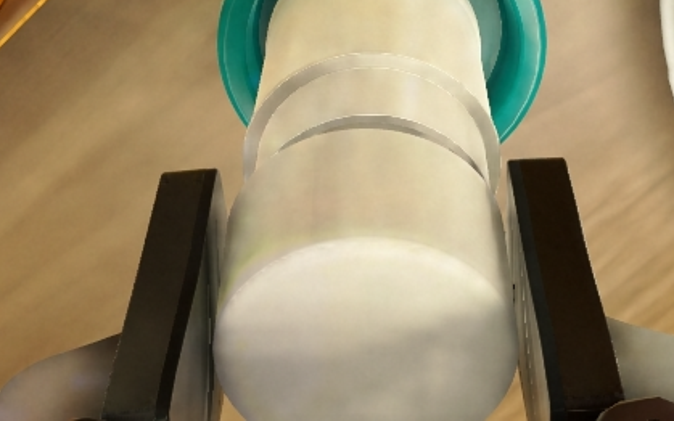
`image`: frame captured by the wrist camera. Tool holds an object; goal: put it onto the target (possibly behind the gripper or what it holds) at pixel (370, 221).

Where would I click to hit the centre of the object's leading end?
(365, 241)
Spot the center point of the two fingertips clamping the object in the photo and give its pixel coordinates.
(366, 220)
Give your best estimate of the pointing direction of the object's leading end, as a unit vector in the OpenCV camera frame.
[-0.01, -0.51, 0.86]
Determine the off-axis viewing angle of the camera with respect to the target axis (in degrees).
35°
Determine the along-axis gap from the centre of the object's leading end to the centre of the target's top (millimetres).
3.9 mm
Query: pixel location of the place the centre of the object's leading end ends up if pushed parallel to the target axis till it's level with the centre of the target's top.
(366, 221)
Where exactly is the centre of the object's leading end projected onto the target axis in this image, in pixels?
(369, 240)
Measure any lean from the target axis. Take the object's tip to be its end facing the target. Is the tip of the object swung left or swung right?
It's swung left.
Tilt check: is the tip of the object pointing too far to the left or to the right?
left
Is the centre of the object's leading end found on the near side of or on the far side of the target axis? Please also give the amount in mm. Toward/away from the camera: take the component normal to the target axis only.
0.0 mm
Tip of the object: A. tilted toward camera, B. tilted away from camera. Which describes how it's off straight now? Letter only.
A
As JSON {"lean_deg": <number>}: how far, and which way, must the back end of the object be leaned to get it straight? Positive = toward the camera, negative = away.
{"lean_deg": 4}
